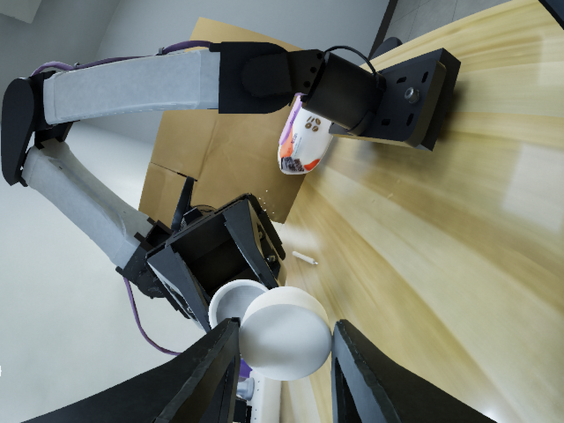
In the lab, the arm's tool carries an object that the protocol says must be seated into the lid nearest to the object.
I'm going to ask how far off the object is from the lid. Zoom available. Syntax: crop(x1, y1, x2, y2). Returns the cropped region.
crop(170, 173, 420, 423)
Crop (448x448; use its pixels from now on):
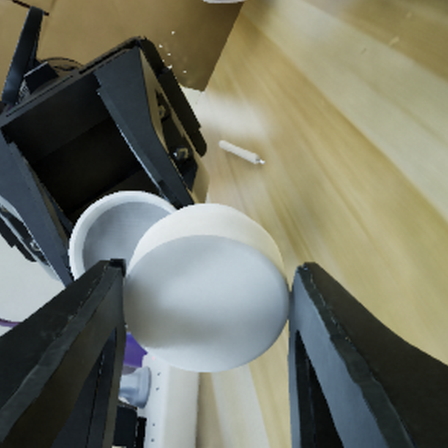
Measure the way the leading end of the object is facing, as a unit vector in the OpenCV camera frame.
[0.05, -0.06, 1.00]
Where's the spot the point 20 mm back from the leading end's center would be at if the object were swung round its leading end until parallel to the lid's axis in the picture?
[208, 253]
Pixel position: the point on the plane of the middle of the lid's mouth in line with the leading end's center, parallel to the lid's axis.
[208, 260]
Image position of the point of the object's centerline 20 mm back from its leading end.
[205, 300]
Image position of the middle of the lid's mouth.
[130, 252]
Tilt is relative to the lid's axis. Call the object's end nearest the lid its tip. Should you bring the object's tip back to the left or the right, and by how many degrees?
The left, 2°
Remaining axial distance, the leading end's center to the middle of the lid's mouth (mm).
Hard to tell from nearly end-on: about 0 to 11 mm. A look from the side would help.
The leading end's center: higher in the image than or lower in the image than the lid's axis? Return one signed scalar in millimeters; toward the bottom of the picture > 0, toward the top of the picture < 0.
1.7
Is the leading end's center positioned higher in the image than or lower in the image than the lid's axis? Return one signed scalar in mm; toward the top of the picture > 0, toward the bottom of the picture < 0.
-1.7
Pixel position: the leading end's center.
[208, 258]
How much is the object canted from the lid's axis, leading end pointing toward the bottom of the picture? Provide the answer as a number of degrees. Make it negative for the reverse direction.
-29
